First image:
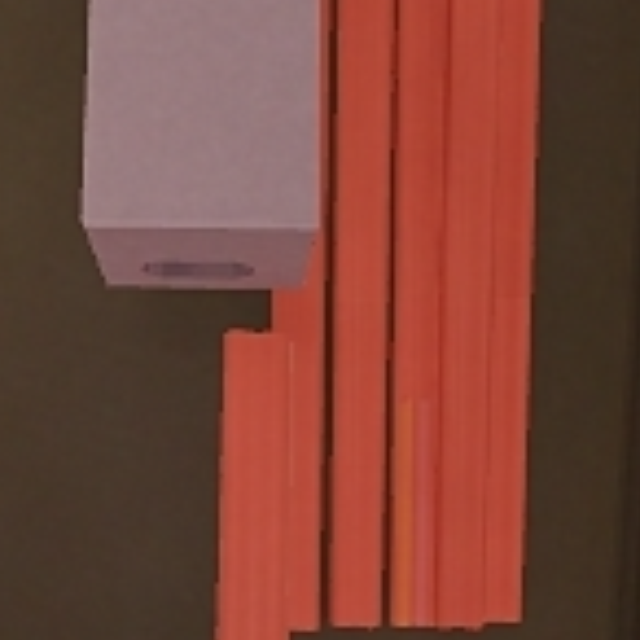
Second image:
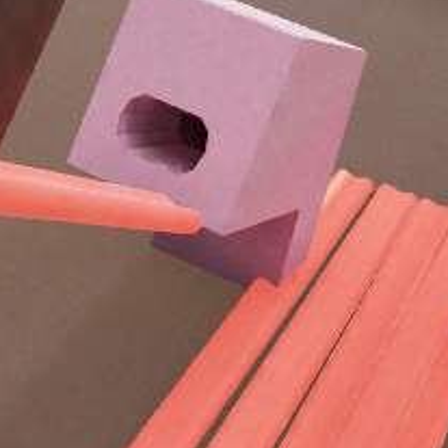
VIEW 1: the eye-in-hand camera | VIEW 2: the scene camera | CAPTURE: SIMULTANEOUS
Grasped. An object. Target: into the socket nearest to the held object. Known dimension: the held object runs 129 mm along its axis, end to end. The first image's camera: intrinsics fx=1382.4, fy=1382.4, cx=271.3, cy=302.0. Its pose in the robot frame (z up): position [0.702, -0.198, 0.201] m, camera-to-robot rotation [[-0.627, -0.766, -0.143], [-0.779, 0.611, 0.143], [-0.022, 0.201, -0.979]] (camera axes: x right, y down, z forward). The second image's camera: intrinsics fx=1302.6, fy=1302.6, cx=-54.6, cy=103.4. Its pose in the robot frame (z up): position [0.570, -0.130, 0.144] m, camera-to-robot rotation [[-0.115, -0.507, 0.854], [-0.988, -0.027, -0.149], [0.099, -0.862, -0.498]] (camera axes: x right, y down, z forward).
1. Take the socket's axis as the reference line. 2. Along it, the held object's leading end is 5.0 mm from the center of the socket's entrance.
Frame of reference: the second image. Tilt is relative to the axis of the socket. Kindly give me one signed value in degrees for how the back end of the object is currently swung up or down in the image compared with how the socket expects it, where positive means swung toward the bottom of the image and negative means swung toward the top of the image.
-6°
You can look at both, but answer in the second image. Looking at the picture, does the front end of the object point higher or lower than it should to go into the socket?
lower
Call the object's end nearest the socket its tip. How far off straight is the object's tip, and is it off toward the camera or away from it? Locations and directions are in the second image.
3°, away from the camera
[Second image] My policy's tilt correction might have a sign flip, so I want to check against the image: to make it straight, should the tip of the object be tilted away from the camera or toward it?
The tip should be tilted toward the camera.
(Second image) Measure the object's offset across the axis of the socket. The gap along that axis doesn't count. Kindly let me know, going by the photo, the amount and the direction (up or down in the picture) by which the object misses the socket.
Down, 9 mm
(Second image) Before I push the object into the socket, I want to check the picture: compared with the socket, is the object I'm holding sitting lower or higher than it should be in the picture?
lower
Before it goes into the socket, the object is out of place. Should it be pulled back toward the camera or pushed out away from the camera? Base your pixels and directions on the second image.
Pushed out
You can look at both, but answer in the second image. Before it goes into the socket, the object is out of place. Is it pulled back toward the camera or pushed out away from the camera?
Pulled back
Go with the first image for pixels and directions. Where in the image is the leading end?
(258, 335)
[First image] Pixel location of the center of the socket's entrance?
(197, 270)
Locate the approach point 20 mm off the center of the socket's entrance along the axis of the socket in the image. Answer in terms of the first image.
(193, 480)
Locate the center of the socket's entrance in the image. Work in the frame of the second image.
(161, 134)
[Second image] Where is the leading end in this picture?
(174, 213)
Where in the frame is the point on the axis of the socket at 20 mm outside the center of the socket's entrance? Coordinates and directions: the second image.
(101, 138)
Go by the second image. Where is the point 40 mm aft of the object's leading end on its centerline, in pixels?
(49, 194)
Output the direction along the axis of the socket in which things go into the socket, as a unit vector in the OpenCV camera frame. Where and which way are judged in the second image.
[0.45, 0.00, 0.89]
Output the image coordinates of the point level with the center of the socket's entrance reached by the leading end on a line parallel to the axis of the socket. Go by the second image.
(186, 210)
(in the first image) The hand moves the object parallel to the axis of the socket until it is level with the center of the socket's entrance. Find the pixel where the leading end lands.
(258, 286)
